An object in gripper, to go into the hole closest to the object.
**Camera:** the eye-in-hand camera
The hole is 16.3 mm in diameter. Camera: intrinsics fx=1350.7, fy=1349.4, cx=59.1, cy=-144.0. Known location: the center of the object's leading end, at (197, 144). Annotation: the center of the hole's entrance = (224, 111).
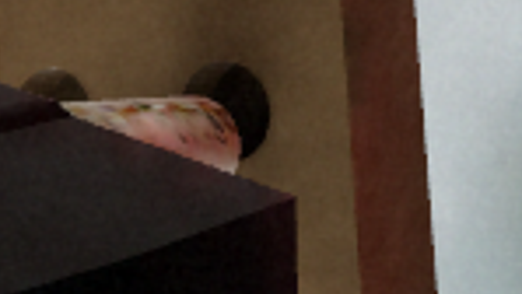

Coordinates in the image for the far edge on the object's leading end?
(155, 149)
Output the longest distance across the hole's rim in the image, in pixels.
103 px
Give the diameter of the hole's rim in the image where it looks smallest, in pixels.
89 px
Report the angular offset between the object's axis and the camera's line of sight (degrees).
27 degrees
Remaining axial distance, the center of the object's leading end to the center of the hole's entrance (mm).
7.5 mm
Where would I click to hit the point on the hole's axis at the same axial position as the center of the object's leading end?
(202, 113)
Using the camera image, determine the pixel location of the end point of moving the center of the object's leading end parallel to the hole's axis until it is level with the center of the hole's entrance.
(219, 141)
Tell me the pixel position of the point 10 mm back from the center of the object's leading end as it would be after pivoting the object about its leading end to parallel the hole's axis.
(166, 148)
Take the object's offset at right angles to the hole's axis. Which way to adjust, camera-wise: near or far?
Near.
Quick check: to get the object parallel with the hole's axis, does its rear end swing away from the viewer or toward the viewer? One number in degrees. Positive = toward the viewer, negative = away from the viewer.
-1
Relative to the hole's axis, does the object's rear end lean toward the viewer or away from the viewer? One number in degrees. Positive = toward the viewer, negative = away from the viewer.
+1
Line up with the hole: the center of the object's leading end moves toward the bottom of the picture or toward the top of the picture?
up
